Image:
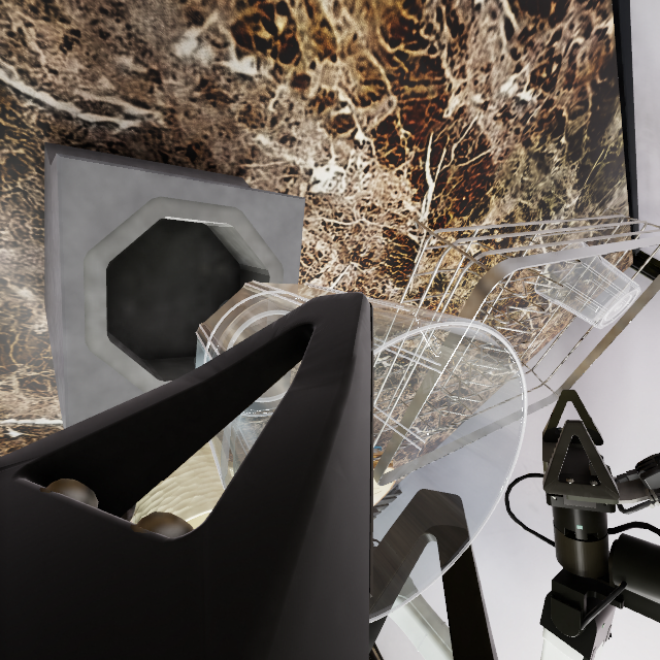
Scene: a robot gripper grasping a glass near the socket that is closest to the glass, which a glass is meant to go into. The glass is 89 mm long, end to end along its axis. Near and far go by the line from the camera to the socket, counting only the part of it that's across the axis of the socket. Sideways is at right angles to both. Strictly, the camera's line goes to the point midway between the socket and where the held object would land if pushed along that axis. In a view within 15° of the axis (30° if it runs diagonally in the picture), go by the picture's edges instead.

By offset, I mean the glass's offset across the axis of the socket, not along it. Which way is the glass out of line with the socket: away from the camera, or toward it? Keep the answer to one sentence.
It is out of line away from the camera.
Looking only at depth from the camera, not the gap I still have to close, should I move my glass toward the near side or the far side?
Toward the near side.
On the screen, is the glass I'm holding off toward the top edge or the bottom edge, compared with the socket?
bottom
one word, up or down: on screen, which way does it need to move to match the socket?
up
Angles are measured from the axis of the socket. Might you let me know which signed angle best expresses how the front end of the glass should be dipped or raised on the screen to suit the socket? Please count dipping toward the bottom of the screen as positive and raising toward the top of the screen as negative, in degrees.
+6°
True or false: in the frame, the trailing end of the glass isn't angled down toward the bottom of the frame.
False
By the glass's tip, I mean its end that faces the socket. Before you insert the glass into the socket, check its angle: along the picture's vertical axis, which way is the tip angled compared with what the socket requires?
Up
